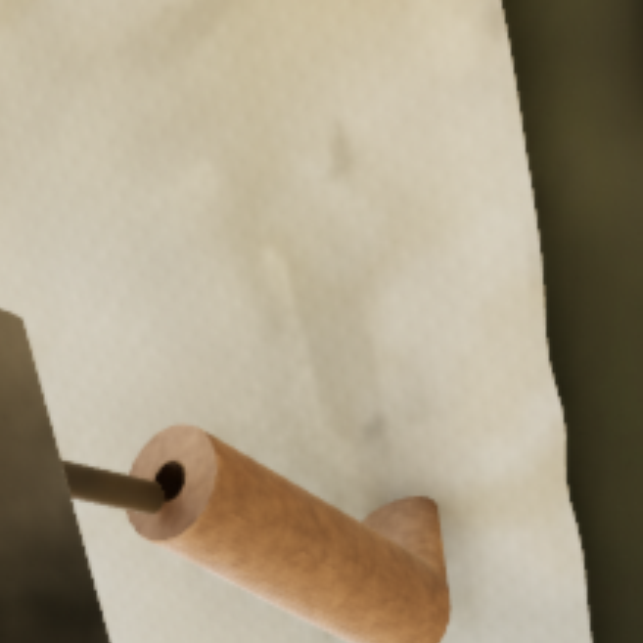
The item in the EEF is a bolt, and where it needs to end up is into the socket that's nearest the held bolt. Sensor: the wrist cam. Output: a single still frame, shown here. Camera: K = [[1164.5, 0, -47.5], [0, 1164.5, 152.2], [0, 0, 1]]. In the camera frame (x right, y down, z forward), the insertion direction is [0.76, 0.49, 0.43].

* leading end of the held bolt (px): (153, 498)
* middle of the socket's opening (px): (169, 481)
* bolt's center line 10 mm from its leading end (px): (103, 487)
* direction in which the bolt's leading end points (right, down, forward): [0.78, 0.31, 0.54]
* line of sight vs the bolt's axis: 44°
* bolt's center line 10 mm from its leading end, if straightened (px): (104, 472)
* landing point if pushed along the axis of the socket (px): (163, 503)
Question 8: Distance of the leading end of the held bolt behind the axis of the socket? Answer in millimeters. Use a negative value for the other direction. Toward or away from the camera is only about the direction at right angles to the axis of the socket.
-1.0
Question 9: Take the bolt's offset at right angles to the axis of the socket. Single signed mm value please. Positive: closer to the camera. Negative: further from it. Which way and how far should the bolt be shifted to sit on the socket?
-1.0
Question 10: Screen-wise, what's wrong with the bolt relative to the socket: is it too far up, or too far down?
It's too far down on the screen.
